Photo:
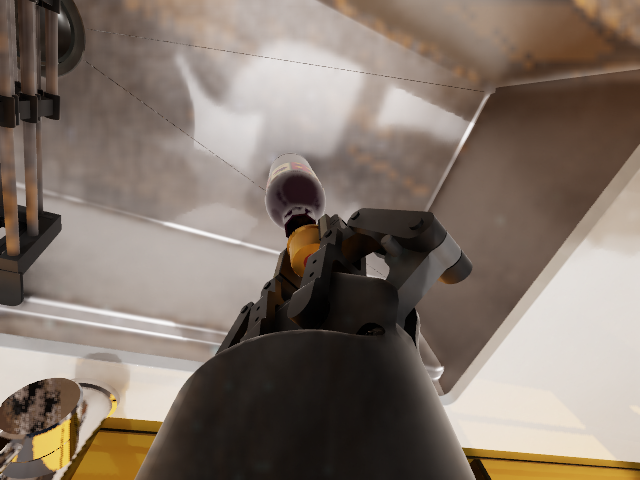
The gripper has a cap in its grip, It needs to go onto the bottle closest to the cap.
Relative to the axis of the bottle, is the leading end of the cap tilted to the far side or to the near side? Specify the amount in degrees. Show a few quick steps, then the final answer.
If it were straight, the cap would be seen about 26° from end-on
It's seen about 34° from end-on
Its tail end leans 34 - 26 = 8° to the far side, so its leading end points to the near side
Answer: near side, 8°
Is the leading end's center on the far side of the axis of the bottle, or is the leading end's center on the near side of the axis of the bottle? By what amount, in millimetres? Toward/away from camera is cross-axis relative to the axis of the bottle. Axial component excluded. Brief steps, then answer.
Leading end at (310, 245), bottle at (300, 228)
Gap along the axis ≈ 26.4 mm
Pushed straight on, it lands at (307, 230)
Its miss has a component of 3.0 px to the far side
Scale that way ≈ 1.18 px/mm
Offset = 3.0 / 1.18 = 2.5 mm
Answer: far side, 2.5 mm
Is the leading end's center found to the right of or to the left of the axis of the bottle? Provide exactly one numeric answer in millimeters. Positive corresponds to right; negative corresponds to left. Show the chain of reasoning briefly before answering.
Leading end at (310, 245), bottle at (300, 228)
Gap along the axis ≈ 26.4 mm
Pushed straight on, it lands at (307, 230)
Its miss has a component of 6.0 px right
Scale that way ≈ 1.28 px/mm
Offset = 6.0 / 1.28 = 4.7 mm
Answer: 4.7
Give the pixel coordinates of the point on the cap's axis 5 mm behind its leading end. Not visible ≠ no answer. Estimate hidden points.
(311, 249)
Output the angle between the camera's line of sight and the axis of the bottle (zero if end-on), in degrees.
23°
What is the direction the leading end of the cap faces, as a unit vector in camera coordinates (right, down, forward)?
[-0.15, -0.52, 0.84]
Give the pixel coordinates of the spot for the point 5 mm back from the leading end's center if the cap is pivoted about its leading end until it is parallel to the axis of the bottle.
(311, 248)
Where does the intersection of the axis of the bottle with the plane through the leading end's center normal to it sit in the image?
(303, 243)
